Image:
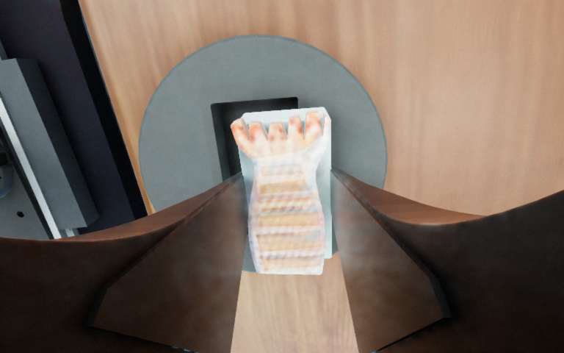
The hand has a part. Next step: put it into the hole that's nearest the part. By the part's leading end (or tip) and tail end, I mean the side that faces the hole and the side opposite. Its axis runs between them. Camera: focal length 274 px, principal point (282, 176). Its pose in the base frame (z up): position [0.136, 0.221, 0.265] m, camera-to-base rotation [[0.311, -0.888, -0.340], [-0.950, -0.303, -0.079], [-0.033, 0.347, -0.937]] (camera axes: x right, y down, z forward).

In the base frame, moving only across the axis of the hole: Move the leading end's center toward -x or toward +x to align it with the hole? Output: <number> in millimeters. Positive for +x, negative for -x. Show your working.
Move to the right ≈ -14.2 mm, along [0.15, -0.99, 0.00]
Move away from the viewer ≈ 2.0 mm, along [-0.99, -0.15, 0.00]
x: -14.2 × 0.15 + 2.0 × -0.99 = -4.1 mm
=> -4.1

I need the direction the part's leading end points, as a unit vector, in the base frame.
[0.08, 0.02, -1.00]

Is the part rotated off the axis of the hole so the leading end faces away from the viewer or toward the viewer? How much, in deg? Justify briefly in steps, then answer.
Leading end at (289, 177)
20 mm back along its center line: (288, 197)
If it were straight, that would be at (288, 193)
The difference has a component of 3.3 px away from the viewer
At about 2.13 px/mm, that's 3.3 / 2.13 = 1.5 mm
Its tail end leans asin(1.5 / 20) = 4° that way, so its leading end points toward the viewer
=> Toward, 4°

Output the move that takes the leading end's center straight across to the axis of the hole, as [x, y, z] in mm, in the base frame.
[-4.1, 13.7, 0.0]

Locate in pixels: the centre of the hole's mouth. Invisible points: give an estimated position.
(261, 172)

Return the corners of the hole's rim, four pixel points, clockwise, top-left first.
(209, 103), (298, 96), (305, 231), (231, 235)

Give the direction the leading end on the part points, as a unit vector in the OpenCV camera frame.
[0.04, -0.42, 0.91]

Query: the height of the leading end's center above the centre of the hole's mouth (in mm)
5.6 mm

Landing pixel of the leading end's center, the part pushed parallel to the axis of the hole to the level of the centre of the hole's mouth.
(289, 173)

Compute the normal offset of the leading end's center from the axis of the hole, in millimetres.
14.3 mm
